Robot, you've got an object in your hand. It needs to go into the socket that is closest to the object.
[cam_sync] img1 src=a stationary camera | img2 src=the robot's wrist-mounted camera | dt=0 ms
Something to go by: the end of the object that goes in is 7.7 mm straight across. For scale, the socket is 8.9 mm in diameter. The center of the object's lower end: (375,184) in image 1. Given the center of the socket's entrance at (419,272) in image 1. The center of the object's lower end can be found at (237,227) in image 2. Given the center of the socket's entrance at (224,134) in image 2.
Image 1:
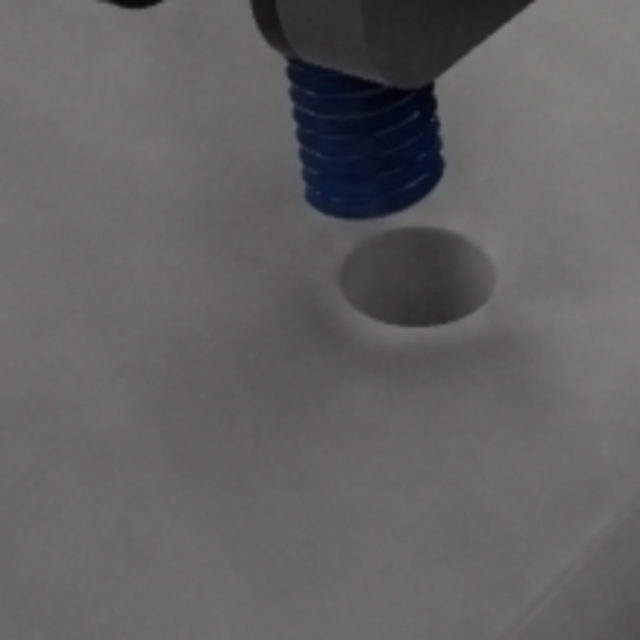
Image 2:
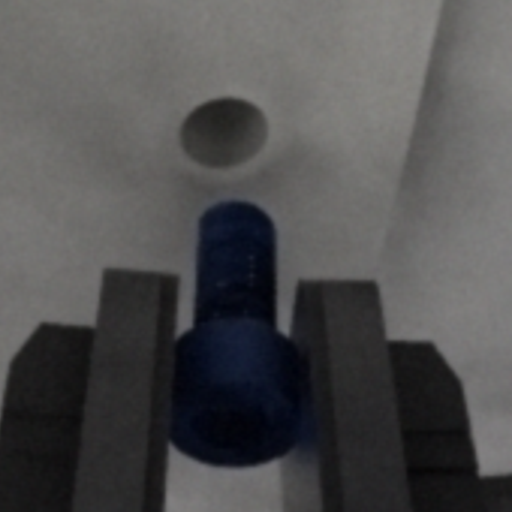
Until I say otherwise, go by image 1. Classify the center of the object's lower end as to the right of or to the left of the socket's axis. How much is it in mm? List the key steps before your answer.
Leading end at (375,184), socket at (419,272)
Gap along the axis ≈ 9.3 mm
Pushed straight in, it lands at (375,320)
Its miss has a component of 42.9 px left
Scale that way ≈ 17.39 px/mm
Offset = 42.9 / 17.39 = 2.5 mm
So: Left, 2.5 mm
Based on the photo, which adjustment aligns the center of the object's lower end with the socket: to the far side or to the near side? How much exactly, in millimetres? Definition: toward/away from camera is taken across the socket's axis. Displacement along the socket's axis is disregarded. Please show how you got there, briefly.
Image 1: leading end at (375,184), socket at (419,272)
Image 2: leading end at (237,227), socket at (224,134)
Let g be the gap along the axis, d the offset away from image 1's camera, and s the offset to the right in image 1
s ≈ -2.5 mm
In image 1 it looks 4.7 mm out along the axis: 0.79 g + 0.62 d + 0.01 s = 4.7
In image 2 it looks 9.5 mm out along the axis: 0.62 g - 0.72 d - 0.31 s = 9.5
Solving: g = 9.2 mm, d = -4.2 mm
So: Far side, 4.2 mm
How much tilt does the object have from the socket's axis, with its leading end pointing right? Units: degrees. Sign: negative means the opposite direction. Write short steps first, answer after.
Leading end at (375,184)
10 mm back along its center line: (353,22)
If it were straight, that would be at (375,28)
The difference has a component of 22.8 px left
At about 18.95 px/mm, that's 22.8 / 18.95 = 1.2 mm
Its back end leans asin(1.2 / 10) = 7° that way, so its leading end points right
So: 7
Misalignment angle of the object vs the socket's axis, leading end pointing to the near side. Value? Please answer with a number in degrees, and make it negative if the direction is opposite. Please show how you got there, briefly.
Leading end at (375,184)
10 mm back along its center line: (353,22)
If it were straight, that would be at (375,28)
The difference has a component of 8.3 px to the far side
At about 10.04 px/mm, that's 8.3 / 10.04 = 0.8 mm
Its back end leans asin(0.8 / 10) = 5° that way, so its leading end points to the near side
So: 5
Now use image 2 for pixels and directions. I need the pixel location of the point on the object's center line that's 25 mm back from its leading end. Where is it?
(233,414)
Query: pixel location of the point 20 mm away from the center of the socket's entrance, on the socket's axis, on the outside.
(251,264)
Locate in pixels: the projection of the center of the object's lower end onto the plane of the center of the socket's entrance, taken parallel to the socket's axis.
(225,170)
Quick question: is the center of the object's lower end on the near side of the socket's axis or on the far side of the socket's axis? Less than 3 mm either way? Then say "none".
Far side
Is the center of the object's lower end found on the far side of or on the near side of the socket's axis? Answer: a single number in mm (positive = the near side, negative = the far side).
-4.8
